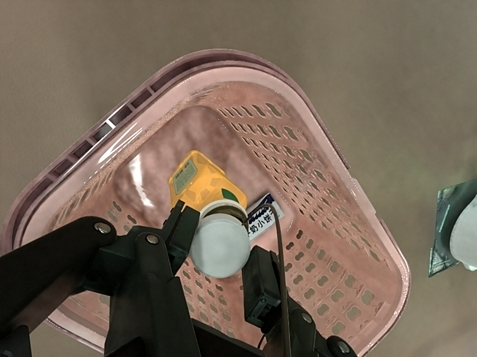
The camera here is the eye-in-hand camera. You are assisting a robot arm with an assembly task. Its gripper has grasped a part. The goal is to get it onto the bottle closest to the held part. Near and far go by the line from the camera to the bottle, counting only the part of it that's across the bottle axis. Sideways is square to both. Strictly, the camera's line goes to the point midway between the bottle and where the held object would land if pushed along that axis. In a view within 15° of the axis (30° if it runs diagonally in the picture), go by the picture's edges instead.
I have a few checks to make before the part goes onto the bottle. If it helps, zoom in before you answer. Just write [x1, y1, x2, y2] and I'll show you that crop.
[140, 160, 280, 300]
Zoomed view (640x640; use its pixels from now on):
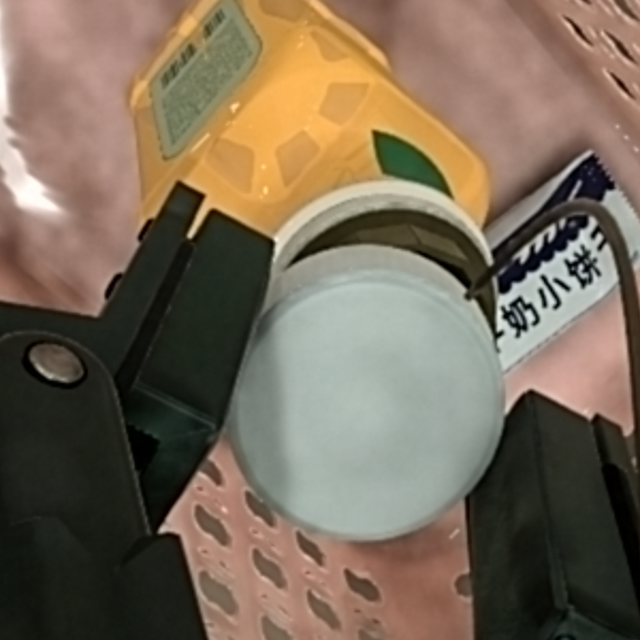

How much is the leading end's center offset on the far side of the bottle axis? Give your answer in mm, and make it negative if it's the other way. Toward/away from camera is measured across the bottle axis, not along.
-3.9

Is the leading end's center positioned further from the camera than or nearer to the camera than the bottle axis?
nearer

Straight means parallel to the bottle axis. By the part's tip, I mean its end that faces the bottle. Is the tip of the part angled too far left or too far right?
Too far right
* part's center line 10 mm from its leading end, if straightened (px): (379, 413)
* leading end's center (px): (362, 376)

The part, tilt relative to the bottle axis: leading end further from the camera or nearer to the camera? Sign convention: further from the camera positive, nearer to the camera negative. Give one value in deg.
14

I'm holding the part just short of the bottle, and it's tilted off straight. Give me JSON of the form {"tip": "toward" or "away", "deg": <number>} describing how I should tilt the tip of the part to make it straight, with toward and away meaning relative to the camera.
{"tip": "toward", "deg": 14}
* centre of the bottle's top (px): (397, 343)
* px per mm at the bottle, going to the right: 6.6
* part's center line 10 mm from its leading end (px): (366, 401)

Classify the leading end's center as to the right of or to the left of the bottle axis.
left

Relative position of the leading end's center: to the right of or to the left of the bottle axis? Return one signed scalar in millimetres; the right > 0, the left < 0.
-6.8
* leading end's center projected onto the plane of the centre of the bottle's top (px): (348, 344)
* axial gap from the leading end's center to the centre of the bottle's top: 9.7 mm
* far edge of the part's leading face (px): (417, 491)
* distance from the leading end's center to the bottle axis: 7.8 mm
